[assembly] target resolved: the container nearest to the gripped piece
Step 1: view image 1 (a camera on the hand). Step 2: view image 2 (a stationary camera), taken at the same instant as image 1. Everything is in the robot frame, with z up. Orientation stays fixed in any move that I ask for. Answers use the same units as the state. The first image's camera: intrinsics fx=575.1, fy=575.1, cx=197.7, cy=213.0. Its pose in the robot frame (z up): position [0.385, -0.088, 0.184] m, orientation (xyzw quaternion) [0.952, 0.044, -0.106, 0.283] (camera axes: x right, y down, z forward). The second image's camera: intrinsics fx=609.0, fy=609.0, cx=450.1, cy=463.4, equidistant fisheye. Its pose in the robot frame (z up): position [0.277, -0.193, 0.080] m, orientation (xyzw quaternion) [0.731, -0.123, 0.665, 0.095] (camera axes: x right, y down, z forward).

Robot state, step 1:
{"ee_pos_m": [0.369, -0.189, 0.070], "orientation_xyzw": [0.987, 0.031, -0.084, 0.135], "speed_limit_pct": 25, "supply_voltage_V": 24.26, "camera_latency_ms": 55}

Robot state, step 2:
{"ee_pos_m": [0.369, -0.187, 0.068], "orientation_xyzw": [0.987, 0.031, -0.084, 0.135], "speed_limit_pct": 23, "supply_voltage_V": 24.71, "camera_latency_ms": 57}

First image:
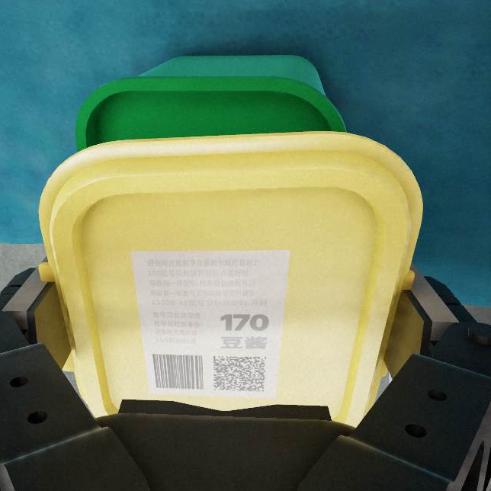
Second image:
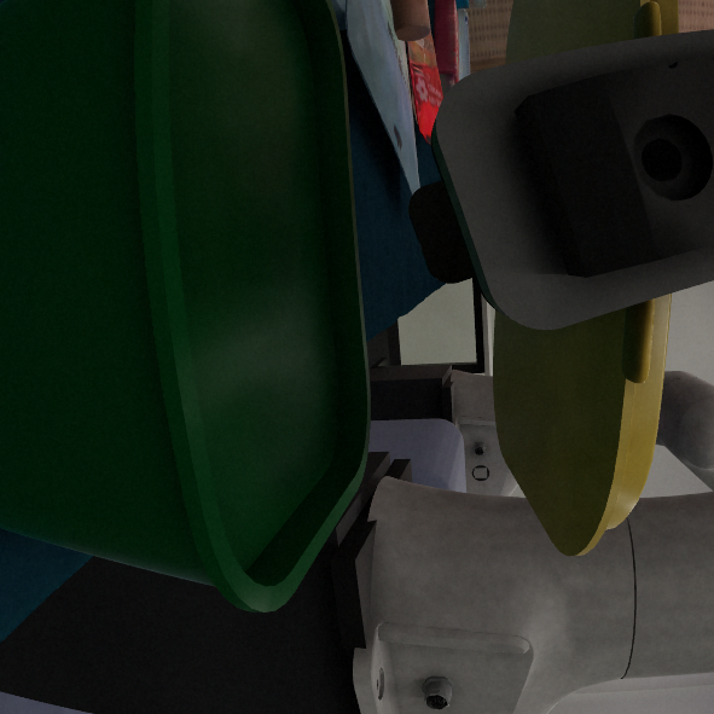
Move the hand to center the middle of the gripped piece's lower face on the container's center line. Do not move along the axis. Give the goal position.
[0.358, -0.191, 0.068]
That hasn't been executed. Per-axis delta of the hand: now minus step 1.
[0.000, 0.002, -0.002]
